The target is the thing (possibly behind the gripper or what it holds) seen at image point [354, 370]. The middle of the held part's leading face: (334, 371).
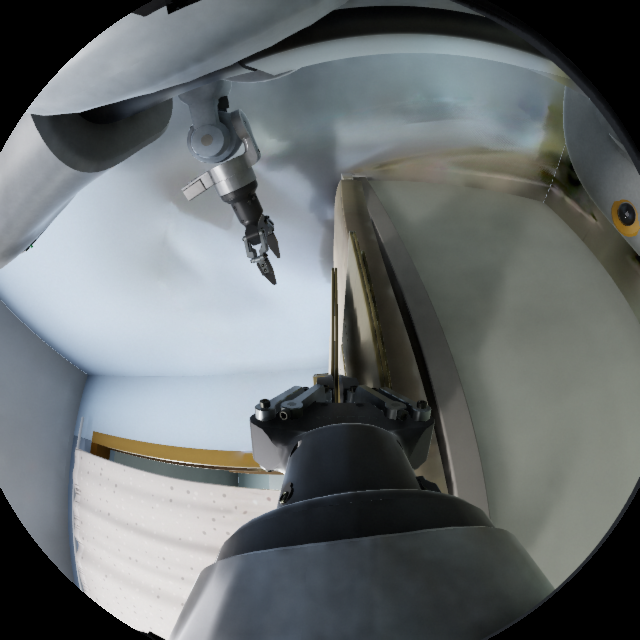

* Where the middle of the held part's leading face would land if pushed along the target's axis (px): (353, 369)

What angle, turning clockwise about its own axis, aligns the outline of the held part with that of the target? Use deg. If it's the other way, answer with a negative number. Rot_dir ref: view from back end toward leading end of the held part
3

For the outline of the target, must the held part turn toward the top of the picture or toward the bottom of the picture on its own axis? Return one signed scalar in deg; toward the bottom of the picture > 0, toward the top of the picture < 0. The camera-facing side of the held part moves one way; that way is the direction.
3
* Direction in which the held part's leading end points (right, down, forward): [1.00, 0.02, -0.03]
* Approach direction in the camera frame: [1.00, -0.09, 0.00]
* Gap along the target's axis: 2.50 cm
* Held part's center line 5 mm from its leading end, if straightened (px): (330, 371)

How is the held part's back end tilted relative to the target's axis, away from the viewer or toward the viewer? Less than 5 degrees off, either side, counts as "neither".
neither
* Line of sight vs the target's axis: 83 degrees

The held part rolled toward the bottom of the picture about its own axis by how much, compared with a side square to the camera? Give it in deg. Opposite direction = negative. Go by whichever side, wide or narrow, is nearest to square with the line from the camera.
-20

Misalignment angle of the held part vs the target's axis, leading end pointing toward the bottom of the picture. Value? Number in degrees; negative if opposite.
7

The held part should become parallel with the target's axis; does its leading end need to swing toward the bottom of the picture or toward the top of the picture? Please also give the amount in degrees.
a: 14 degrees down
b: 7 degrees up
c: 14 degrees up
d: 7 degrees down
b
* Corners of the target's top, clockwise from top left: (348, 230), (391, 459), (355, 451), (341, 339)
